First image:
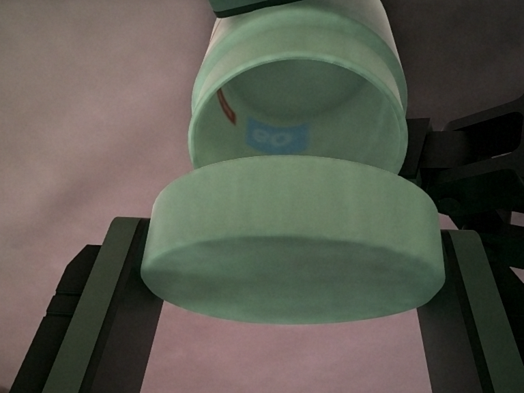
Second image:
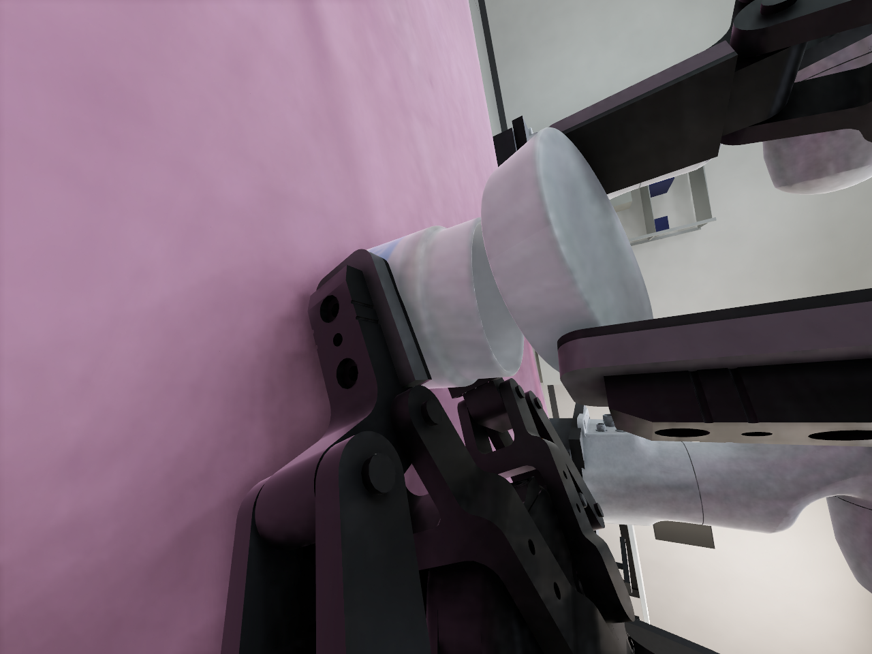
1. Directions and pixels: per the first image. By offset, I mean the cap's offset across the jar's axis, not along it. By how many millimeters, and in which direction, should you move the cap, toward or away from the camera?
6.5 mm toward the camera

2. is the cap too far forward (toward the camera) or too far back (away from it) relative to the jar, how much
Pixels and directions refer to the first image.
too far back, 6.5 mm

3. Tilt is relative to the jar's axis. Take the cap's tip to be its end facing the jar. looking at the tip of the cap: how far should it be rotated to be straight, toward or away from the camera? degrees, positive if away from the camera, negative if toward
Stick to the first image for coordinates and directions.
+19°
